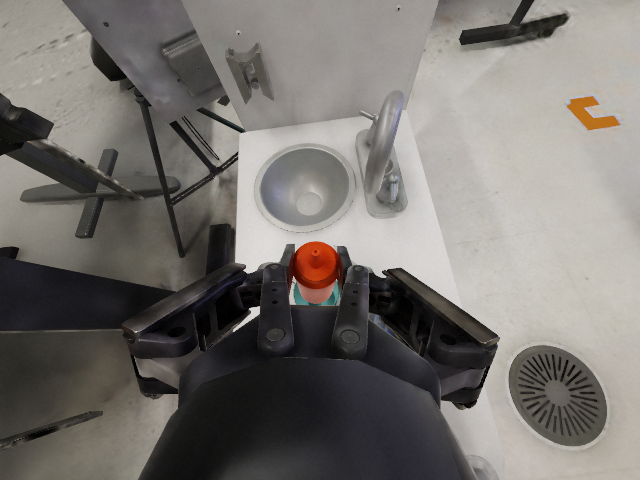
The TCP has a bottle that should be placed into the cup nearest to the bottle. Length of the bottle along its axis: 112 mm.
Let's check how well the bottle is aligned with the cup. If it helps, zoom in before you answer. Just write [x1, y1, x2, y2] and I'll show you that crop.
[260, 240, 360, 340]
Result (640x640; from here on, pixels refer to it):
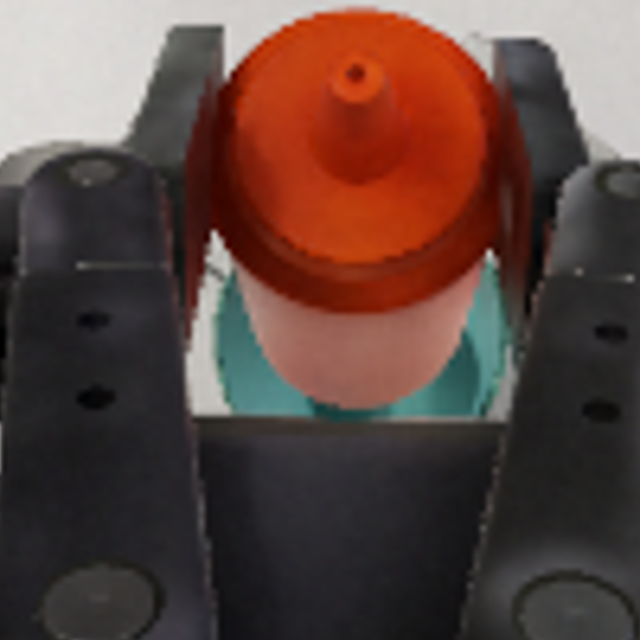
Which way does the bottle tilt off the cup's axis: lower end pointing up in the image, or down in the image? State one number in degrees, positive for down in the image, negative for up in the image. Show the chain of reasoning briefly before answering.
Lower end at [358, 298]
50 mm back along its center line: [358, 227]
If it were straight, that would be at [321, 237]
The difference has a component of 10.2 px up in the image
At about 7.52 px/mm, that's 10.2 / 7.52 = 1.4 mm
Its top leans asin(1.4 / 50) = 2° that way, so its lower end points down in the image
Answer: 2
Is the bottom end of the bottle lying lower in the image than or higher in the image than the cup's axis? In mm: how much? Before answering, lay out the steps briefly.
Lower end at [358, 298], cup at [359, 331]
Gap along the axis ≈ 3.5 mm
Pushed straight in, it lands at [360, 301]
Its miss has a component of 29.6 px up in the image
Scale that way ≈ 6.18 px/mm
Offset = 29.6 / 6.18 = 4.8 mm
Answer: Higher, 4.8 mm
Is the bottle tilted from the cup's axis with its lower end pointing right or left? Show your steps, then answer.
Lower end at [358, 298]
50 mm back along its center line: [358, 227]
If it were straight, that would be at [321, 237]
The difference has a component of 36.8 px right
At about 7.55 px/mm, that's 36.8 / 7.55 = 4.9 mm
Its top leans asin(4.9 / 50) = 6° that way, so its lower end points left
Answer: Left
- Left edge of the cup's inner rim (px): [218, 333]
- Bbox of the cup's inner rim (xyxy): [218, 192, 501, 479]
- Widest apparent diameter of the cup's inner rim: 290 px
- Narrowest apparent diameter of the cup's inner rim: 280 px
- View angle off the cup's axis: 10°
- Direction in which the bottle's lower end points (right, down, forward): [-0.01, 0.37, 0.93]
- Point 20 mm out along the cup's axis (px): [346, 312]
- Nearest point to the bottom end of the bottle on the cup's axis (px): [357, 328]
